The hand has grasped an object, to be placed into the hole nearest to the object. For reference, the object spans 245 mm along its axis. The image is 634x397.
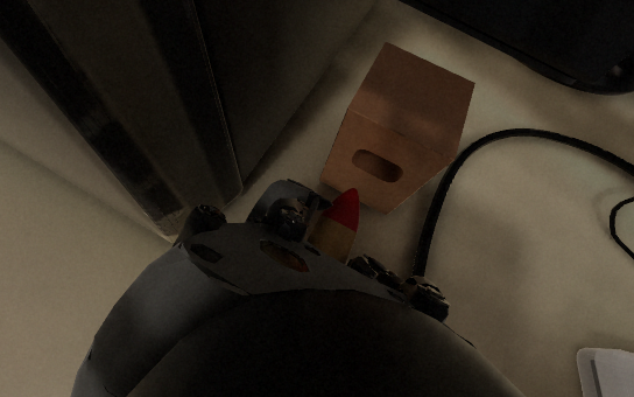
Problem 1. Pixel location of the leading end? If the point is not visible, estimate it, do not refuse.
(354, 189)
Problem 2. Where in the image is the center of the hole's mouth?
(376, 166)
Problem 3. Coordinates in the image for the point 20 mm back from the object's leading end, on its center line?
(341, 218)
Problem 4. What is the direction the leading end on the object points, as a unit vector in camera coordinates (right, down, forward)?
[0.44, -0.81, 0.37]
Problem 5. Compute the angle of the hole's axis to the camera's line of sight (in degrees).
55°
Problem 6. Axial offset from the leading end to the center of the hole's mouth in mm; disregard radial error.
12 mm
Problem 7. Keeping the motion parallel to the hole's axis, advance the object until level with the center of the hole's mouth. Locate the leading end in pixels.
(361, 173)
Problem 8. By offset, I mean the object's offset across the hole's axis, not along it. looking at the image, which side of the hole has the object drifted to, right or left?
left
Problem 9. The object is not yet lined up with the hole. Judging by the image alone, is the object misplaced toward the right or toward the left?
Toward the left
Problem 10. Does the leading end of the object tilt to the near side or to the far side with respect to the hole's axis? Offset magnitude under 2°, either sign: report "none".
near side
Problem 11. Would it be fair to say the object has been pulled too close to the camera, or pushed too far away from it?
pushed
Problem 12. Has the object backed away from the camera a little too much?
Yes
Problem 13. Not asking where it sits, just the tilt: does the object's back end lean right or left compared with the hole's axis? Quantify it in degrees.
0°
